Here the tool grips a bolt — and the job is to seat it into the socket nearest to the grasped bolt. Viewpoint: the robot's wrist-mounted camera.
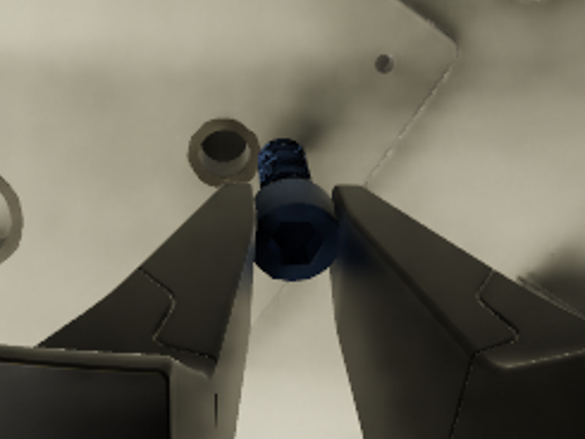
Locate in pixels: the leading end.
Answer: (281, 158)
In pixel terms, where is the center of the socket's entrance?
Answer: (224, 154)
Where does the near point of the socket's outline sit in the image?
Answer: (220, 129)
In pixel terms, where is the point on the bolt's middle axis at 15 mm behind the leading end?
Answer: (288, 199)
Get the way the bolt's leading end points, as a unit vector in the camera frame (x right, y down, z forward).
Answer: [-0.03, -0.28, 0.96]
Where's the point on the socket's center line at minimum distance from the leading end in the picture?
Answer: (224, 160)
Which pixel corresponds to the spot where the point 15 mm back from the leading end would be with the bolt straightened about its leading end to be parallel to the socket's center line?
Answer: (289, 187)
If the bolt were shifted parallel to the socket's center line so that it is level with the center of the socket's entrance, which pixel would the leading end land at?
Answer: (279, 152)
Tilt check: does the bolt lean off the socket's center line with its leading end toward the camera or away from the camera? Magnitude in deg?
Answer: Toward, 7 degrees
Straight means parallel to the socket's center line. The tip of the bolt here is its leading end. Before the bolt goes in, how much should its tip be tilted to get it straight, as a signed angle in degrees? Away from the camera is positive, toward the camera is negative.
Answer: +7°
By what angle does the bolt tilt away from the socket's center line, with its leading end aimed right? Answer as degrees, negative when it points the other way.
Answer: 2
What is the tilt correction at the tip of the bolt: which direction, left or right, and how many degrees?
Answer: Left, 2°
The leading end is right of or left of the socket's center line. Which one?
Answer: Right
